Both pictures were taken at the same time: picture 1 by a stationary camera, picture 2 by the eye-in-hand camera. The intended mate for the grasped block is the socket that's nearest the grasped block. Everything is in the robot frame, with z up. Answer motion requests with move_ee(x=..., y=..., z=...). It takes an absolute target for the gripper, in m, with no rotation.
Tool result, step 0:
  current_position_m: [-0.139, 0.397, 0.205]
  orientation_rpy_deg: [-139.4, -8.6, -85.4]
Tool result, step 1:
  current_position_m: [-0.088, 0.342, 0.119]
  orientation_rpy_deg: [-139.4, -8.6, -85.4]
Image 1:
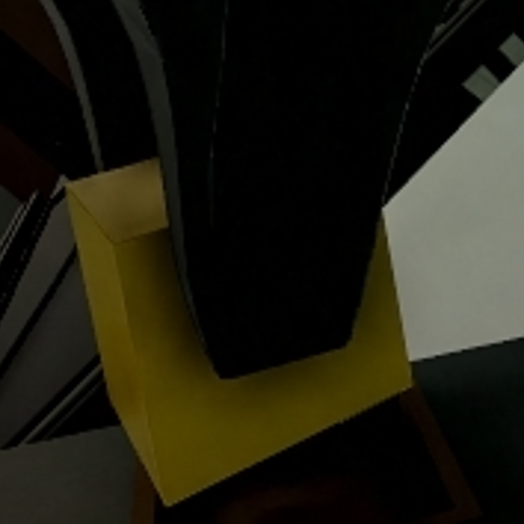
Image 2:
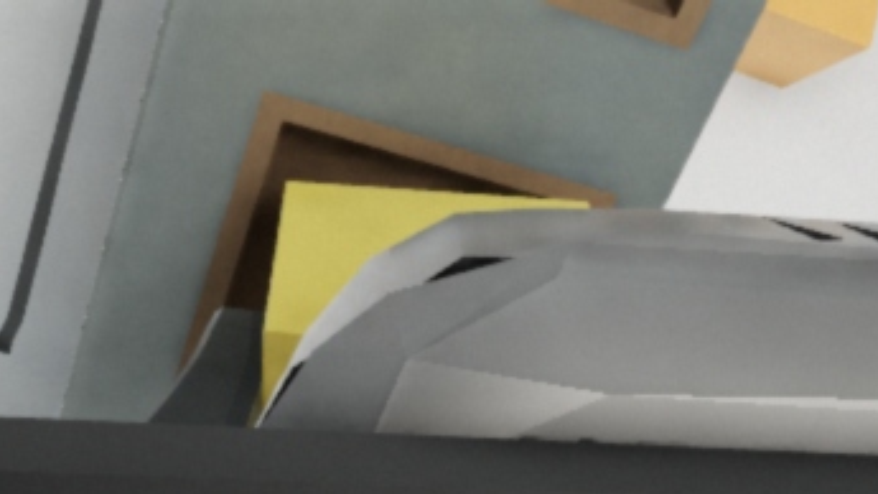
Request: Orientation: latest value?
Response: [-139.4, -8.6, -85.4]

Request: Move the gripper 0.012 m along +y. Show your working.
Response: Now at [-0.088, 0.342, 0.119]
Move by [0.000, 0.012, 0.000]
x: -0.088 + 0.000 = -0.088
y: 0.342 + 0.012 = 0.354
z: 0.119 + 0.000 = 0.119
So: move_ee(x=-0.088, y=0.354, z=0.119)
